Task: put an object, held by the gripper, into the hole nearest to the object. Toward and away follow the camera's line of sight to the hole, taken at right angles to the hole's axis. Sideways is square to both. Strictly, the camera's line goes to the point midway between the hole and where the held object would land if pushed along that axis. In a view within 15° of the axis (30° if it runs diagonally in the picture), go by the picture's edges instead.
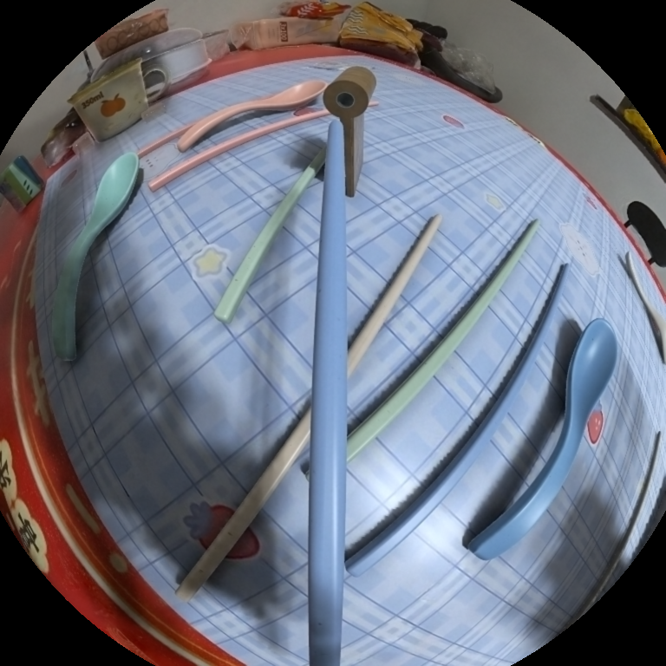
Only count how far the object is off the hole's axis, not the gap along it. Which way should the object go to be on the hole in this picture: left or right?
left
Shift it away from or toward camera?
Toward
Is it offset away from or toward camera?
Away
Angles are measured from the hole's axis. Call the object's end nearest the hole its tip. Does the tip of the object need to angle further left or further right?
Further right
